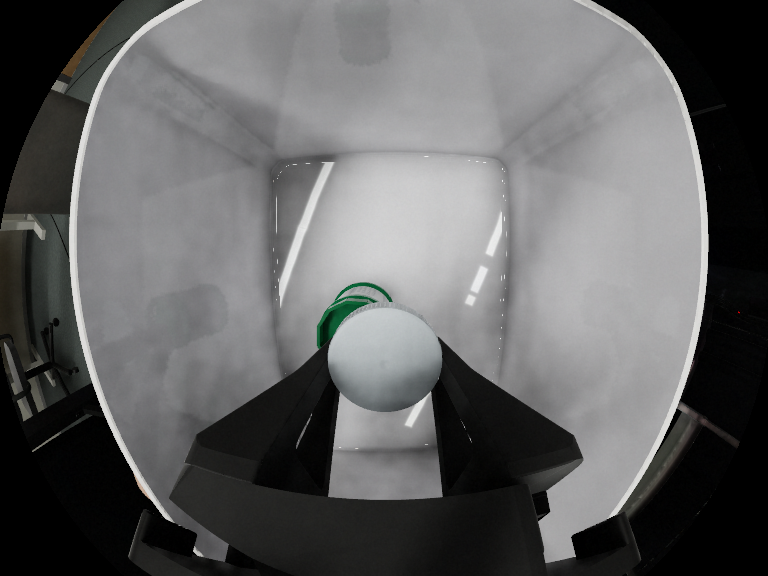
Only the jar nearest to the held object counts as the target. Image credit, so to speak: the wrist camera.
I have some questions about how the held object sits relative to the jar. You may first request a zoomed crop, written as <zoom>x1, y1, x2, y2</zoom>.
<zoom>240, 160, 490, 410</zoom>
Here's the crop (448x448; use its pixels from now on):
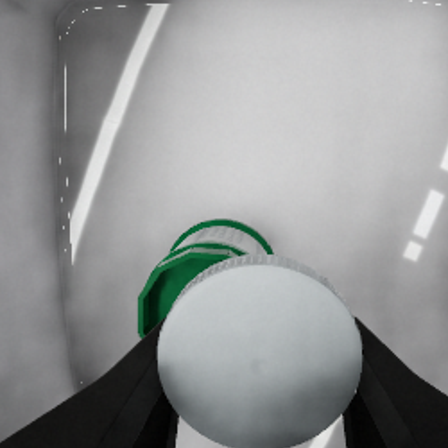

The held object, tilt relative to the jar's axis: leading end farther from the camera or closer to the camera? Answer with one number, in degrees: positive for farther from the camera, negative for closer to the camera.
+1
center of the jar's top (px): (205, 321)
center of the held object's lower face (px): (260, 349)
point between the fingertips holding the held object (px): (260, 335)
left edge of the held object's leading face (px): (164, 331)
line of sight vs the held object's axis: 22°
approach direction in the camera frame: [0.01, -0.14, 0.99]
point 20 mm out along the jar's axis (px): (194, 353)
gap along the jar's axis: 16.6 mm
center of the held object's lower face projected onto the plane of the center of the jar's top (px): (260, 323)
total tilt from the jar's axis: 1°
